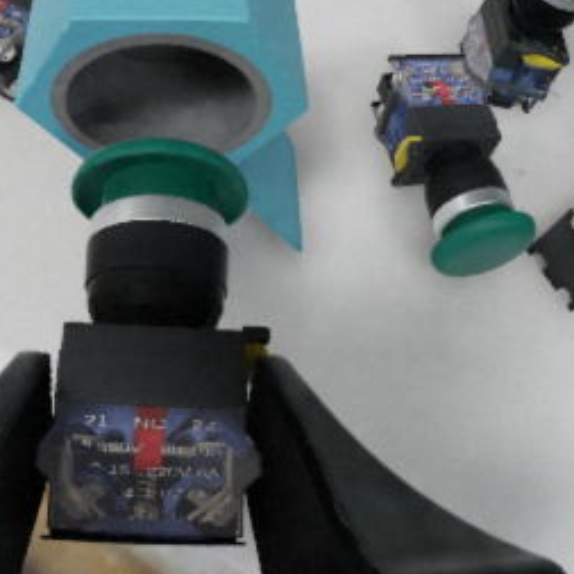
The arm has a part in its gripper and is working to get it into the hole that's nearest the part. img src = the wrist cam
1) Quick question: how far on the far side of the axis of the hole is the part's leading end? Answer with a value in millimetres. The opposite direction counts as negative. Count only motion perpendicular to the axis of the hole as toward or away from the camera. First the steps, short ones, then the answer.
Leading end at [160, 177], hole at [160, 107]
Gap along the axis ≈ 16.3 mm
Pushed straight in, it lands at [162, 116]
Its miss has a component of 8.7 px to the far side
Scale that way ≈ 2.54 px/mm
Offset = 8.7 / 2.54 = 3.4 mm
Final answer: 3.4

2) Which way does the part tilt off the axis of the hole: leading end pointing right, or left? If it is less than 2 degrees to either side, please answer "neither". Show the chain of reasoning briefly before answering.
Leading end at [160, 177]
50 mm back along its center line: [148, 406]
If it were straight, that would be at [154, 407]
The difference has a component of 5.6 px left
At about 5.29 px/mm, that's 5.6 / 5.29 = 1.1 mm
Its back end leans asin(1.1 / 50) = 1° that way, so its leading end points right
Final answer: neither

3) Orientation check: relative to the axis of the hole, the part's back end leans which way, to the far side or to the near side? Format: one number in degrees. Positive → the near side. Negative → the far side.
1
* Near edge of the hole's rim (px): [162, 44]
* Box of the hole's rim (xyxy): [65, 44, 257, 157]
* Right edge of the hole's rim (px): [256, 111]
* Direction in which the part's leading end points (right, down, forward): [0.05, -0.90, 0.43]
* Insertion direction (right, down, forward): [0.03, -0.91, 0.41]
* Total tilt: 2 degrees
